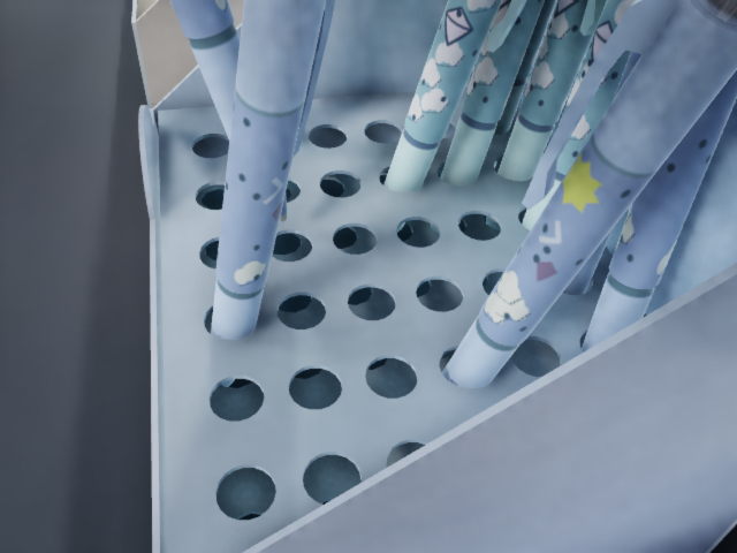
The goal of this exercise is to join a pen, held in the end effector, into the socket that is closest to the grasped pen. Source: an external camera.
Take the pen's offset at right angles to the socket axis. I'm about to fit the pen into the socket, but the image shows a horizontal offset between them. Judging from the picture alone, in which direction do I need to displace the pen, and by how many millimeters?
Right, 1.4 mm.
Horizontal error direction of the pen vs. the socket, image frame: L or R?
L
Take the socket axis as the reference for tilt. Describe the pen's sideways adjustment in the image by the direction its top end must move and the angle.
Right, 15°
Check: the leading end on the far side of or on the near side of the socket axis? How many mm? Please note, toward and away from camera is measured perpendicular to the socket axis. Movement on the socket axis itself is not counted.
3.9 mm to the far side
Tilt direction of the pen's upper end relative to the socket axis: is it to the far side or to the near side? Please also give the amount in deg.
5° to the far side
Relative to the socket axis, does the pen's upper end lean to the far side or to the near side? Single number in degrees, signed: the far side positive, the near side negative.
+5
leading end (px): [282, 218]
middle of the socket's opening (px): [289, 245]
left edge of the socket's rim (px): [266, 246]
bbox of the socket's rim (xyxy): [267, 230, 312, 261]
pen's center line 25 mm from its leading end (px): [251, 136]
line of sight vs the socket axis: 46°
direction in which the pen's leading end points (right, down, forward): [0.22, 0.72, 0.66]
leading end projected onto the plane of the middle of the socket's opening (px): [283, 235]
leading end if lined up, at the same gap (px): [289, 229]
